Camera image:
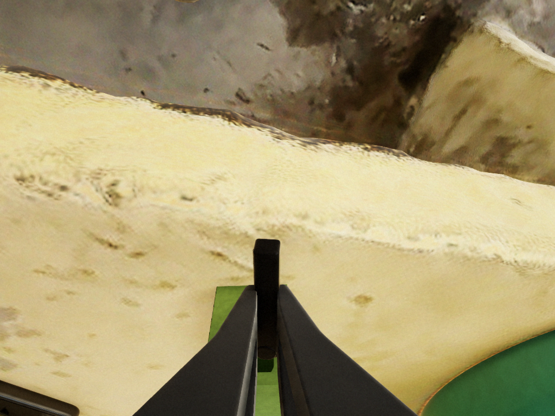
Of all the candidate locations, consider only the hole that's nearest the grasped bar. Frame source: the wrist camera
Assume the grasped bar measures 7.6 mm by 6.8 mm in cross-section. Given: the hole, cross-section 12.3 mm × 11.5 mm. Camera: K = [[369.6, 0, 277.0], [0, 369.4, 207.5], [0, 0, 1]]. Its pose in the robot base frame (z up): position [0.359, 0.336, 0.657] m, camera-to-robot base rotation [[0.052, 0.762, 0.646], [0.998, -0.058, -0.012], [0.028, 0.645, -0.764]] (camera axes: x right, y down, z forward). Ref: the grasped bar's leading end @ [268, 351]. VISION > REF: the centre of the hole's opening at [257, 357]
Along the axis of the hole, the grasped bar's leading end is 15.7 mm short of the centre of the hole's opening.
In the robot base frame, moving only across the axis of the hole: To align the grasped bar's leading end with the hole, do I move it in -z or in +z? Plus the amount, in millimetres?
-z, 6.4 mm

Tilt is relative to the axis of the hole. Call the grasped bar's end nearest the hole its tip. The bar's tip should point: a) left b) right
b

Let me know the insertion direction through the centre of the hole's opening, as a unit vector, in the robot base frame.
[1.00, 0.00, 0.00]

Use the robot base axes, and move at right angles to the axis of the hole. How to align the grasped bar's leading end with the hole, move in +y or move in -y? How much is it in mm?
-y, 5.0 mm

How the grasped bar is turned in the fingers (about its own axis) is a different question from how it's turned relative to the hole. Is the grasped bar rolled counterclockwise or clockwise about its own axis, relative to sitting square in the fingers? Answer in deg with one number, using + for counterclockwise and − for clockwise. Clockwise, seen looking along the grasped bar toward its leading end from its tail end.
-7

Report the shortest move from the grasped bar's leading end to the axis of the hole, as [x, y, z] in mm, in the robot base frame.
[0.0, -5.0, -6.4]

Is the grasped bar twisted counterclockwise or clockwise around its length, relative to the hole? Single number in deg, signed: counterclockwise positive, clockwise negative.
-5

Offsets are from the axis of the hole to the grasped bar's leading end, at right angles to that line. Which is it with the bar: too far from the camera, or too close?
Too close to the camera, 7.1 mm.

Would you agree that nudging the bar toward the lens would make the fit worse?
Yes

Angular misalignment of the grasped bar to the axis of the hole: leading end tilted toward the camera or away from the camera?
Toward

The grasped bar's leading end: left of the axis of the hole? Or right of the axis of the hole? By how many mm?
Right, 4.0 mm
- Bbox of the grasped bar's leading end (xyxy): [257, 342, 278, 361]
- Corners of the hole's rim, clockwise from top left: [242, 343], [274, 342], [273, 372], [240, 372]
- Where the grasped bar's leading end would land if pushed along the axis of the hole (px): [271, 373]
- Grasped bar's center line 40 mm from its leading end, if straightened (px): [257, 274]
